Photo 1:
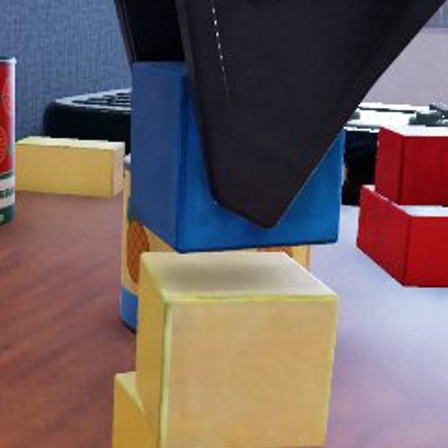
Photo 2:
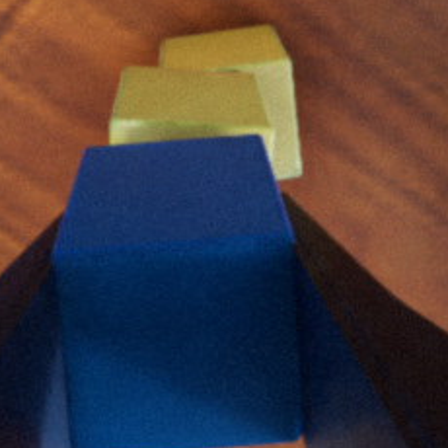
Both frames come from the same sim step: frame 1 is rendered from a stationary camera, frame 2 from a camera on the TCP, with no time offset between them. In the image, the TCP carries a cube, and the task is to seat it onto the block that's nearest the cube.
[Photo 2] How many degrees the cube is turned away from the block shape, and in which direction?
6.2° counterclockwise

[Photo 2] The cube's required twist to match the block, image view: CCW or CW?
CW

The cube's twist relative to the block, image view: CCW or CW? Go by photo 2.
CCW

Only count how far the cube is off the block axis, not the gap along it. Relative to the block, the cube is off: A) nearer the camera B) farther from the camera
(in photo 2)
A

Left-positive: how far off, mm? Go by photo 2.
1.8 mm
